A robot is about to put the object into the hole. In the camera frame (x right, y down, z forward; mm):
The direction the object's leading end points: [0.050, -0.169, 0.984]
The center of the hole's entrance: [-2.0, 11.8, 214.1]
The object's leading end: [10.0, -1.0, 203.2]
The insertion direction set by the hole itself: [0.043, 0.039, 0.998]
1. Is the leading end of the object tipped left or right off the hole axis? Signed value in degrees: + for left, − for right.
-0.5

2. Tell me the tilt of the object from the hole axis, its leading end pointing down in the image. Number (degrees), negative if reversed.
-12.0

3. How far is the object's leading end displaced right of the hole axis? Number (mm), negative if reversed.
12.5

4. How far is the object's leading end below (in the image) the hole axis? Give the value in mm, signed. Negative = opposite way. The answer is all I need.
-12.3
